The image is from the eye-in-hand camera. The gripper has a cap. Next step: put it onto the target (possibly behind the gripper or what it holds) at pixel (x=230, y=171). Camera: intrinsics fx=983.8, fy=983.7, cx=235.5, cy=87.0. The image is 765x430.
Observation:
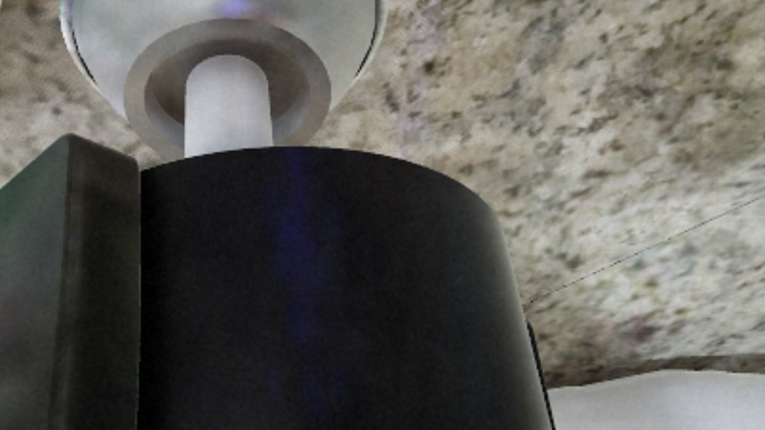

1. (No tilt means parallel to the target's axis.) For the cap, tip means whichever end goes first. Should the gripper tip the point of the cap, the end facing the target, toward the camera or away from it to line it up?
Away from it
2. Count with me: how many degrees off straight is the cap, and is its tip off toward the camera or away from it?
10 degrees, toward the camera.
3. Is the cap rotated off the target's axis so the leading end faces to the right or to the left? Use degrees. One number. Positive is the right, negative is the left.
-1
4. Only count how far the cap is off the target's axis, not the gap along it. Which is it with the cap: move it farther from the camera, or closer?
Move it farther from the camera, 8.6 mm.
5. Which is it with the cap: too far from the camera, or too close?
Too close to the camera, 8.6 mm.
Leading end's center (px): x=266, y=276
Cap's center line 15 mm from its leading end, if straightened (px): x=275, y=401
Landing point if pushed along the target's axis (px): x=256, y=124
